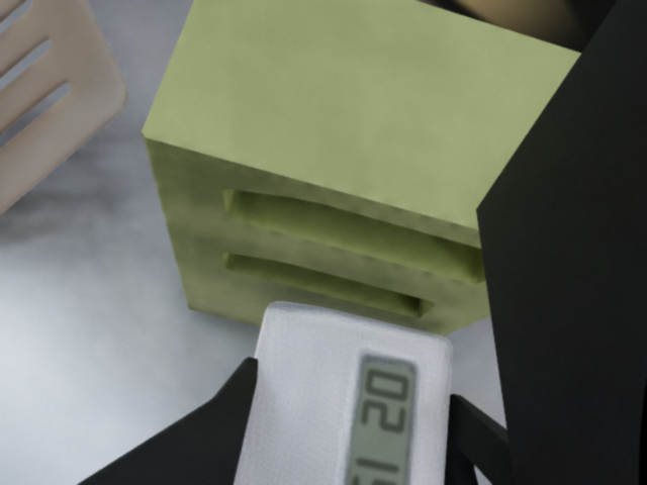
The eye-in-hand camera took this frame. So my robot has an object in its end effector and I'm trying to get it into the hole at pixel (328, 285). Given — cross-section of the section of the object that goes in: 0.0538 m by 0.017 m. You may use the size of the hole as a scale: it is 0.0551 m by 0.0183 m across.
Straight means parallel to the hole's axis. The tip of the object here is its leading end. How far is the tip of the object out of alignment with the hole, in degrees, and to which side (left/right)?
1.9 degrees, left
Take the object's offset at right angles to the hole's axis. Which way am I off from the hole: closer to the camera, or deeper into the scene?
Deeper into the scene.
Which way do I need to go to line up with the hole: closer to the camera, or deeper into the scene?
Closer to the camera.
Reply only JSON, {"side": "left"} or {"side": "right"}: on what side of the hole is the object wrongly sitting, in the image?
{"side": "right"}
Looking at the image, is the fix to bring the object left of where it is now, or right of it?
The fix is to bring it left.
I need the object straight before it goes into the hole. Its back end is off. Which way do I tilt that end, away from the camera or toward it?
Away from the camera.
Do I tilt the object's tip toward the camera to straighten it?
Yes.
